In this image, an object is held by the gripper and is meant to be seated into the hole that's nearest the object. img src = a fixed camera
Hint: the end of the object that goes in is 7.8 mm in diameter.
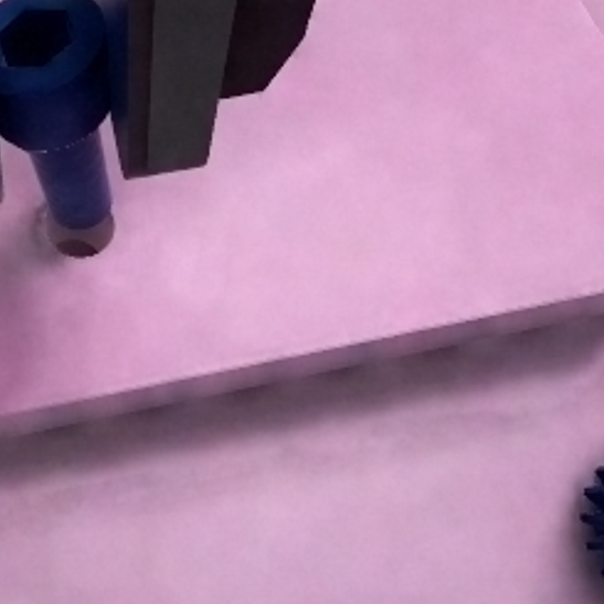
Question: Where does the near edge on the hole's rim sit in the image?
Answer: (74, 256)
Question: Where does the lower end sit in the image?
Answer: (81, 203)
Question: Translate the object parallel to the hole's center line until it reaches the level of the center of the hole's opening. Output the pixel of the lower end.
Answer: (79, 213)
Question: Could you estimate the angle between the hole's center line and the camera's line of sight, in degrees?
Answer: 27.4°
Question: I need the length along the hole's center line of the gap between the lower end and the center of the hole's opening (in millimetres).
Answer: 2.3 mm
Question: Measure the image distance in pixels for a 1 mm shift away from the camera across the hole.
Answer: 7.3
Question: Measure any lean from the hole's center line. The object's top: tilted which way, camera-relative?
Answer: Away from the camera.
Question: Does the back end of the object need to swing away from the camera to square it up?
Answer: No
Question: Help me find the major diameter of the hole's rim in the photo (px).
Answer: 68 px
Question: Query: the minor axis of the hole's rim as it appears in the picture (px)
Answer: 61 px
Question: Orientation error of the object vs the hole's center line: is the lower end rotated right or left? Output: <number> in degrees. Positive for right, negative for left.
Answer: +13.1
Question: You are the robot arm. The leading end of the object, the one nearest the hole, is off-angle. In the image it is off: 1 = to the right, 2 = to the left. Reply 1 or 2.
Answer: 1
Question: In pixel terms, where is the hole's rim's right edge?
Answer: (113, 230)
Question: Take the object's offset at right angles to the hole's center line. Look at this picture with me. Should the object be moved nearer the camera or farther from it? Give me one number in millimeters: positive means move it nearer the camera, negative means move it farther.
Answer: +1.7 mm
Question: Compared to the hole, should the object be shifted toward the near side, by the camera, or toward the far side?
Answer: Toward the near side, 1.7 mm.
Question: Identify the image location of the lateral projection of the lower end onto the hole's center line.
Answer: (80, 216)
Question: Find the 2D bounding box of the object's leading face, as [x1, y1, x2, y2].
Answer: [49, 176, 113, 231]
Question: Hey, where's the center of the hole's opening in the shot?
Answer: (79, 225)
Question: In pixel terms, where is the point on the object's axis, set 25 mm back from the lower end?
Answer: (38, 52)
